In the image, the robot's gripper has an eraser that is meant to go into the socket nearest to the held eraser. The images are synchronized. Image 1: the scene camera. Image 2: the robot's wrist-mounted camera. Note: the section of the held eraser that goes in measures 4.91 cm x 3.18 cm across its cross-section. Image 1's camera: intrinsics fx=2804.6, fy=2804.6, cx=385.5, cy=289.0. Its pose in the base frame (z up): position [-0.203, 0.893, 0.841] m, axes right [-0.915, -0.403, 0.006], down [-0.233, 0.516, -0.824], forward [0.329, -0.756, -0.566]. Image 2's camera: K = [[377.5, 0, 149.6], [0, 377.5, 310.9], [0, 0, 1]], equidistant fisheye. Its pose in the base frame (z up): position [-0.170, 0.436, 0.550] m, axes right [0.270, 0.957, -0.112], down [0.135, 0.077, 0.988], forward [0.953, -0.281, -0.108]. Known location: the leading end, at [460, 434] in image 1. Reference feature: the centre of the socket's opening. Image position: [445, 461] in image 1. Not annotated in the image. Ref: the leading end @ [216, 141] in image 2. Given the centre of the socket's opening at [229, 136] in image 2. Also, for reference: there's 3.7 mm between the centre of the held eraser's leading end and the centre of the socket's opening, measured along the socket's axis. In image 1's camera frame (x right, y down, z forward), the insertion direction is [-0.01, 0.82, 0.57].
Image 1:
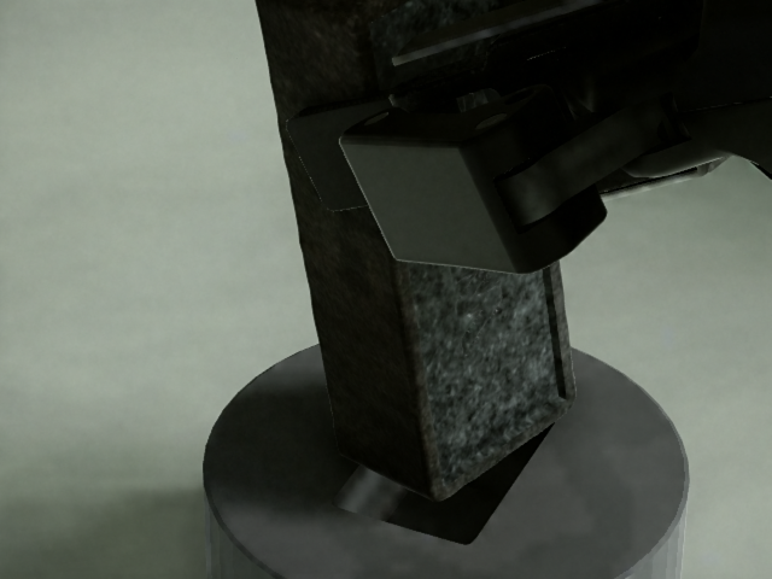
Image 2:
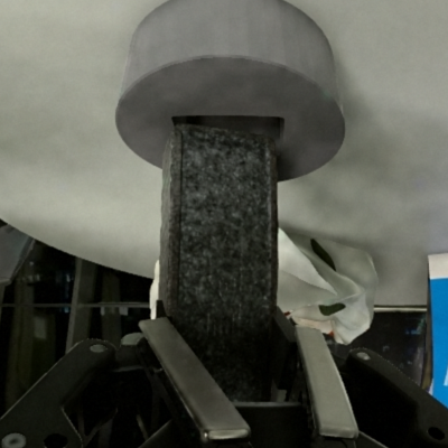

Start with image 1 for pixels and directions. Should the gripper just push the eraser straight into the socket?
No. Tilt the eraser's tail end 8° right, pivoting on its leading end. Turn it 21° counterclockwise, as seen from its tail end. Shift the eraser 3.1 mm left and 5.3 mm to the near side. Then slide it straight in.

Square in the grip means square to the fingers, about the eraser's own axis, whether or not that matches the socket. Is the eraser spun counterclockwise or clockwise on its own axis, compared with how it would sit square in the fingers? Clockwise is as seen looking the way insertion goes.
Clockwise

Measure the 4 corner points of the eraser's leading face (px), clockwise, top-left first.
[343, 459], [480, 364], [576, 409], [438, 509]

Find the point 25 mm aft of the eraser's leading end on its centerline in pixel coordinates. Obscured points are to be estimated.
[446, 345]

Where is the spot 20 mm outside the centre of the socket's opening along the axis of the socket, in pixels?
[447, 391]

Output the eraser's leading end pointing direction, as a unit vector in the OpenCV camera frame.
[0.14, 0.83, 0.54]

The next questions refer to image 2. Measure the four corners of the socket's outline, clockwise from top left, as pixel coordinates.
[170, 116], [285, 117], [281, 156], [183, 153]

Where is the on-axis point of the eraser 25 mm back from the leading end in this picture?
[217, 189]

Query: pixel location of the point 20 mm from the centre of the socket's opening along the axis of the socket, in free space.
[228, 170]

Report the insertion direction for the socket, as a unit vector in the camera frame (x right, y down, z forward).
[0.11, -0.99, 0.11]

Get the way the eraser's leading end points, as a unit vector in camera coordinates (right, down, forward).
[0.04, -1.00, -0.02]

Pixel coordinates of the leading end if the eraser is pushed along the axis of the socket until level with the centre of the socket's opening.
[217, 134]

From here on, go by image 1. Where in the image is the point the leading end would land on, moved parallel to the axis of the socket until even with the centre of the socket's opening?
[459, 447]
